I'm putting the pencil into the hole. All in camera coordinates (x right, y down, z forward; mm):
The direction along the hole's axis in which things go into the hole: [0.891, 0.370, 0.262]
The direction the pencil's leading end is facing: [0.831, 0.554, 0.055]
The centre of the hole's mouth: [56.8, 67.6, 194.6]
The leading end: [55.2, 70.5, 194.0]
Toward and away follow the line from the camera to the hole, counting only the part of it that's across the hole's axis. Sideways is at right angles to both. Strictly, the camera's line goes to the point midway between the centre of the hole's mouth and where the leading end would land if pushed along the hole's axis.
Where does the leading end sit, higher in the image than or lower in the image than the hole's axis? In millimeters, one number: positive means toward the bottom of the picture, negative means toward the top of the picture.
3.3
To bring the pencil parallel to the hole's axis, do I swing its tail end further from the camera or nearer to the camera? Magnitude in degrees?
9° nearer
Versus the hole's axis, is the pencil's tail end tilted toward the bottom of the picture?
No
